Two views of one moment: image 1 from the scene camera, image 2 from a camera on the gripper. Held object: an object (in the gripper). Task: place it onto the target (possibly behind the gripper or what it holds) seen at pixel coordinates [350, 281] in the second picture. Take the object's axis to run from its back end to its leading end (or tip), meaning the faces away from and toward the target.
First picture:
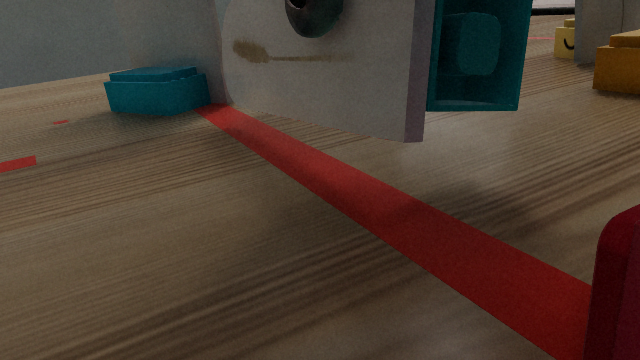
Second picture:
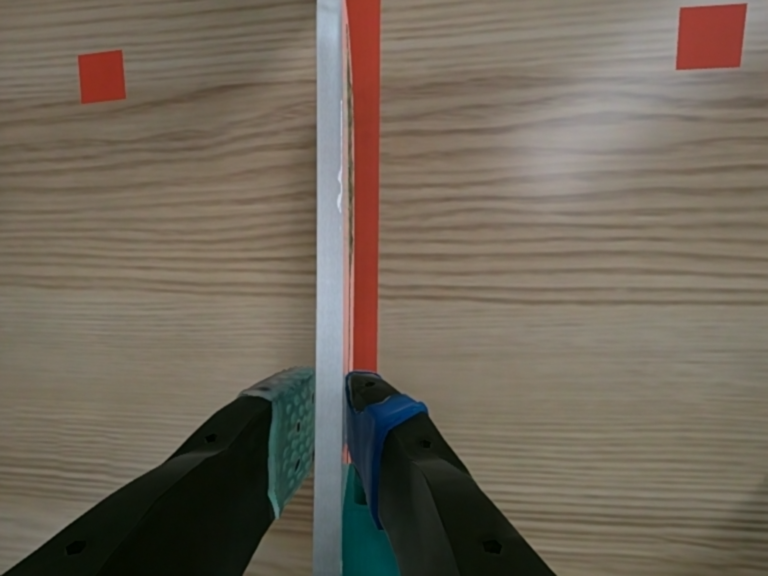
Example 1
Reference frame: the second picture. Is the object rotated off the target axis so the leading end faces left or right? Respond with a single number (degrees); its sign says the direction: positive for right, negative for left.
-11
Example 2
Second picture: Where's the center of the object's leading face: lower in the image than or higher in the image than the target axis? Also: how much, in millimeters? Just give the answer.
0 mm
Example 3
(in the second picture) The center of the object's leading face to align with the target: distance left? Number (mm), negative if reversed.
1
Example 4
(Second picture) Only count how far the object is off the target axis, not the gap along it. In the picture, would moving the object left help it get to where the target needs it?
Yes
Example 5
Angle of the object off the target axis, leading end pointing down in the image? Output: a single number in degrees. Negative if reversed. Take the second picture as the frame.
3
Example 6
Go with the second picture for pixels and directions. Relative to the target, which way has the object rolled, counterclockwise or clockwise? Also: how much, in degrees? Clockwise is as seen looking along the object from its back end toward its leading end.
counterclockwise, 1°
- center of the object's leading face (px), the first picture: (286, 118)
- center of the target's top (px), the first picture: (289, 152)
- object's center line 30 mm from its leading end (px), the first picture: (288, 35)
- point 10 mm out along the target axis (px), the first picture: (285, 128)
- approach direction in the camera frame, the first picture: [0.11, 0.92, 0.37]
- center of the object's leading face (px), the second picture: (344, 280)
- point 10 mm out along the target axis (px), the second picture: (343, 280)
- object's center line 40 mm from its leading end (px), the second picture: (334, 268)
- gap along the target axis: 13 mm
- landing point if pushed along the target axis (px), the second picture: (353, 280)
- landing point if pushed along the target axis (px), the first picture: (291, 152)
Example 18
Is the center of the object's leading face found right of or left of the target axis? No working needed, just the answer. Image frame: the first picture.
right
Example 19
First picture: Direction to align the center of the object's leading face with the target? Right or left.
left
